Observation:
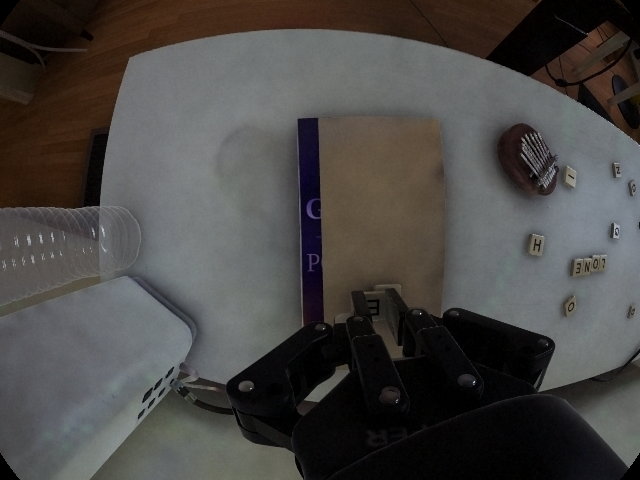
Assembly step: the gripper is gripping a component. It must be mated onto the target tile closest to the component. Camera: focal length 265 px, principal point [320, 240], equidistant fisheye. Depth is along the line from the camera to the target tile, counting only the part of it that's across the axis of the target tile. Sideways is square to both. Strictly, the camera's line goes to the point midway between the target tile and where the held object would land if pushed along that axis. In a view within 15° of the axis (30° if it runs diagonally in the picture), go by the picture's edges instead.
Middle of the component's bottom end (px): [371, 305]
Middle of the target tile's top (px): [387, 298]
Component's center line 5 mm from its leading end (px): [373, 307]
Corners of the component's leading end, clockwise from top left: [357, 292], [386, 290], [385, 317], [357, 319]
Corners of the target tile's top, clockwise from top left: [374, 286], [401, 285], [400, 311], [373, 312]
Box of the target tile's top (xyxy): [373, 285, 401, 312]
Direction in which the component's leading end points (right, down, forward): [0.01, -0.08, 1.00]
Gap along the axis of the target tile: 9.4 mm
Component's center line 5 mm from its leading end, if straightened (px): [372, 307]
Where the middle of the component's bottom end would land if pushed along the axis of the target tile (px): [370, 300]
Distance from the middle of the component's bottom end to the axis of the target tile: 12.4 mm
